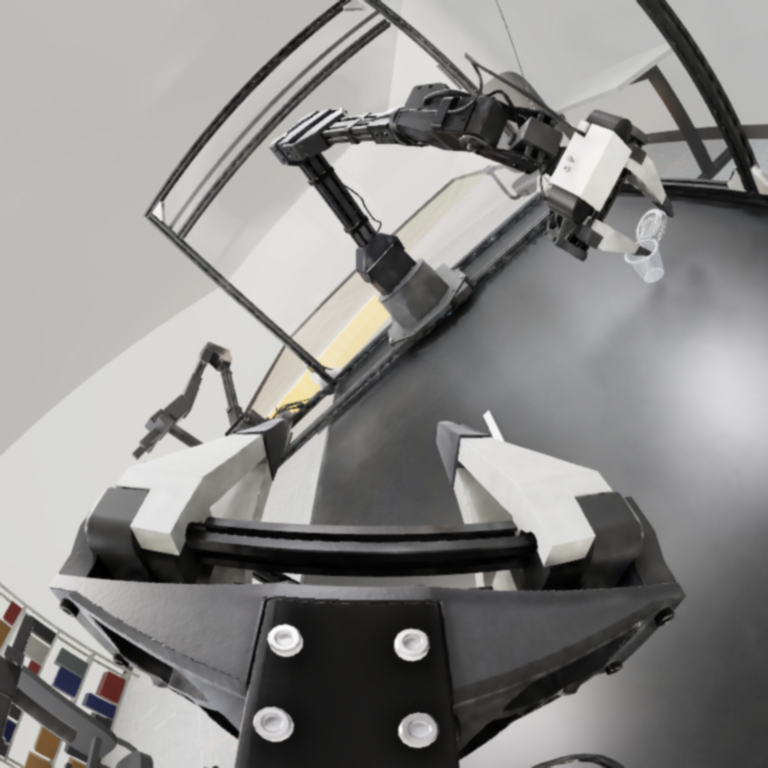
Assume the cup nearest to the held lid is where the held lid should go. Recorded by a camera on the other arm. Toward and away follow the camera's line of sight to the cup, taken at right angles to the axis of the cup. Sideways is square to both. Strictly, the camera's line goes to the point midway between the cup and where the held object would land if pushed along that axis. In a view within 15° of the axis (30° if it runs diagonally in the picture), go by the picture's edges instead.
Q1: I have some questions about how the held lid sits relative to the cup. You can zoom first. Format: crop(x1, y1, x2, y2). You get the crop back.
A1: crop(600, 190, 700, 290)
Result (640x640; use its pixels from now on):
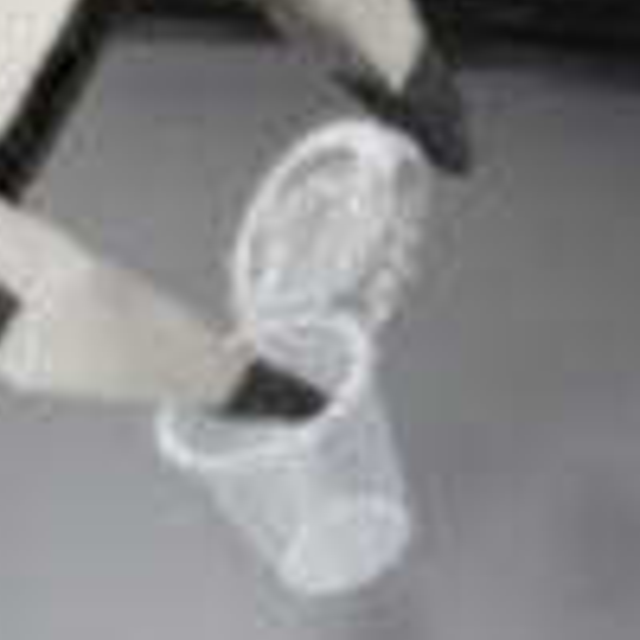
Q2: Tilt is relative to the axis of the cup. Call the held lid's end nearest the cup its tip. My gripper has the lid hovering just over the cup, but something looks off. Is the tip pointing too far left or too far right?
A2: Too far right.
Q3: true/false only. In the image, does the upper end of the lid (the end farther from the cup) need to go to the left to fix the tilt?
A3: false
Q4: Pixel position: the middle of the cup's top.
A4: (262, 385)
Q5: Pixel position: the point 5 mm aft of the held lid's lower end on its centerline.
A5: (318, 232)
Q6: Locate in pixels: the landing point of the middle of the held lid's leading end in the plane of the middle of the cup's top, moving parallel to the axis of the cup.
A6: (367, 304)
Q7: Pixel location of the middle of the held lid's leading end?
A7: (338, 248)
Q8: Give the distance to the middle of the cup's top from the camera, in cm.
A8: 45.3 cm
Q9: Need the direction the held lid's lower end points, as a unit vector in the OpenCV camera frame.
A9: [0.93, 0.37, 0.10]
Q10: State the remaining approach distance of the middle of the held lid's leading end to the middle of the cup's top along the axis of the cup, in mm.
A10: 12 mm
